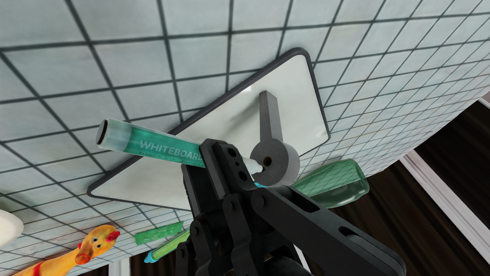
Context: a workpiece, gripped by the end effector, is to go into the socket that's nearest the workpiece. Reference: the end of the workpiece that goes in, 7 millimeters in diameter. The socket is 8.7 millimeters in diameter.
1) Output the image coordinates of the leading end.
[264, 169]

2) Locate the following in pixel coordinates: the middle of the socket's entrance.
[267, 161]

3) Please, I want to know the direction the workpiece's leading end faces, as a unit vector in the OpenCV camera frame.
[0.69, 0.25, 0.68]

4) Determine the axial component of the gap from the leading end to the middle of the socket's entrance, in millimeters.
3.4 mm

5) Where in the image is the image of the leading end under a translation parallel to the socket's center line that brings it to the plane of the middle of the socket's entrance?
[267, 170]

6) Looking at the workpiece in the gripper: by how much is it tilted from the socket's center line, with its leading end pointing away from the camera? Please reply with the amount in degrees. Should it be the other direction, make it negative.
-4

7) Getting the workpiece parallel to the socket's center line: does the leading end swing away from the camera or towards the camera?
away

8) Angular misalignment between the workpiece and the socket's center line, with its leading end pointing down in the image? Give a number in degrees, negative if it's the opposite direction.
0
